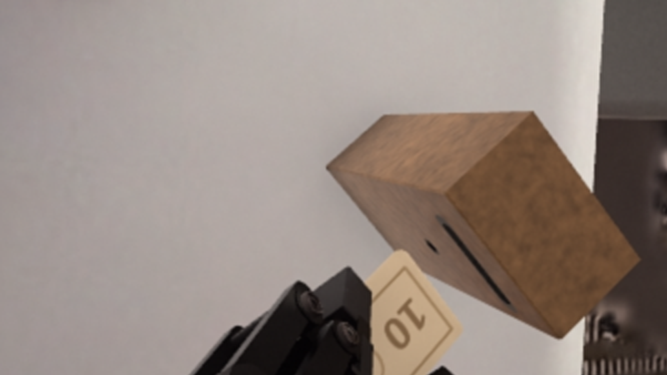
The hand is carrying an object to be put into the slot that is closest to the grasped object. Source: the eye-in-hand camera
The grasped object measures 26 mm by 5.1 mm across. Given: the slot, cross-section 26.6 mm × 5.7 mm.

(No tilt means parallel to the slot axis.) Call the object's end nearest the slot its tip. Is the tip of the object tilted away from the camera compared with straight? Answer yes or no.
yes
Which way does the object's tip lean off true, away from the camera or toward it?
Away
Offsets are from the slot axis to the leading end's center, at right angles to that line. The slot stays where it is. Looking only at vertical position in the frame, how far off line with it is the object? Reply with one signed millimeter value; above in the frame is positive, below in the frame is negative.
+3.2 mm
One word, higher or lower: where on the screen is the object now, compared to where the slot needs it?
higher
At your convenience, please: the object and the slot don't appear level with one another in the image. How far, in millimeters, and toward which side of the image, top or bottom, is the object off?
Toward the top, 3.2 mm
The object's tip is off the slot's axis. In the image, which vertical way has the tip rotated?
Up
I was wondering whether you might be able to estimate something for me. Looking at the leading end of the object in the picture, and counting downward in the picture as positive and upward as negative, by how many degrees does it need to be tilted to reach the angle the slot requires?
+4°
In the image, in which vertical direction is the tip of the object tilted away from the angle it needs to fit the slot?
Up
